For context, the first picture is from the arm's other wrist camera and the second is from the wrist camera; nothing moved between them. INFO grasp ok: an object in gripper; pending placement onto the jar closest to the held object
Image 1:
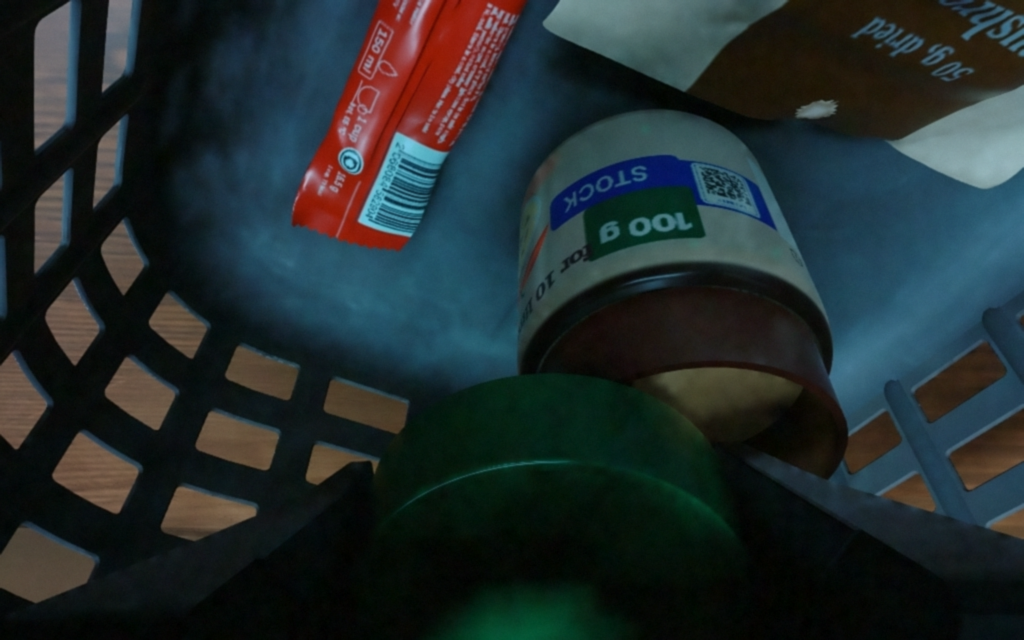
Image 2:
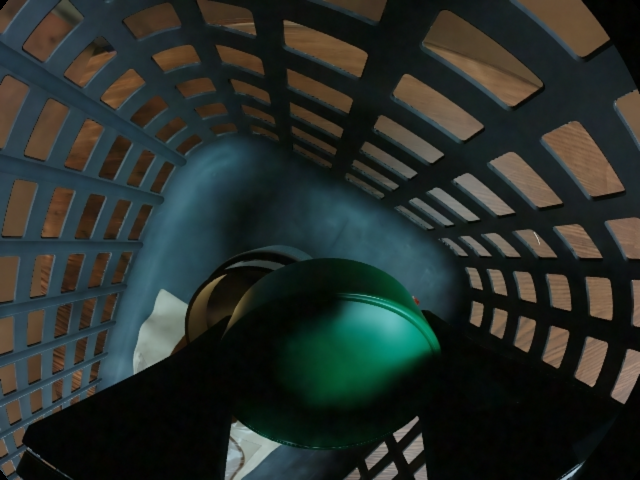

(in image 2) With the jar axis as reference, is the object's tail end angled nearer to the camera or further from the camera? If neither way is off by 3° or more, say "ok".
further
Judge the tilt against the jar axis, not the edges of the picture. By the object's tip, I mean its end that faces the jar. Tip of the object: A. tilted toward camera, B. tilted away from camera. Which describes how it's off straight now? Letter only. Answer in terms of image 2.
A
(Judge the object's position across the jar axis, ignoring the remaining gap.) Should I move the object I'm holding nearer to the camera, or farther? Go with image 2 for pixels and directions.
I should move it farther.
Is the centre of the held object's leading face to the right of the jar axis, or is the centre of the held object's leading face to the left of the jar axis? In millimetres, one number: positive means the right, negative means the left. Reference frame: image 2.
26.4
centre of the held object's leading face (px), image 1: [548, 518]
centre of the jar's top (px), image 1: [688, 462]
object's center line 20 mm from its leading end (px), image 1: [550, 609]
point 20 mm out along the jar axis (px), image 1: [707, 558]
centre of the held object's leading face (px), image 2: [326, 350]
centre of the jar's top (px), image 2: [253, 341]
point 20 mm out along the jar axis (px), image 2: [240, 365]
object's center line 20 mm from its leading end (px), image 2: [329, 393]
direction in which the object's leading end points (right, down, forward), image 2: [-0.01, -0.27, 0.96]
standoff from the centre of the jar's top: 10.4 mm
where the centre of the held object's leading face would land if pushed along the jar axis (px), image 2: [325, 338]
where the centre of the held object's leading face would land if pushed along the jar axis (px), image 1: [546, 471]
